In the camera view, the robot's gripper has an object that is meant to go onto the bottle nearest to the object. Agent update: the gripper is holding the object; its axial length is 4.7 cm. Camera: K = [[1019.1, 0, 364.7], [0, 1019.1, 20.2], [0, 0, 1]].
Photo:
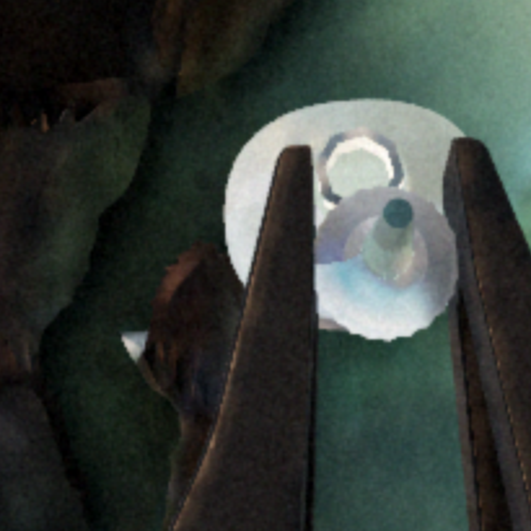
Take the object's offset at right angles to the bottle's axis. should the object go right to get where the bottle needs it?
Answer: no

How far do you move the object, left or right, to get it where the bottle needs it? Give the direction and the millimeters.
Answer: 2.6 mm left

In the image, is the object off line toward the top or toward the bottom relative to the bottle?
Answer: Toward the bottom

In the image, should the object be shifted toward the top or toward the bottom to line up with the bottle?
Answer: Toward the top
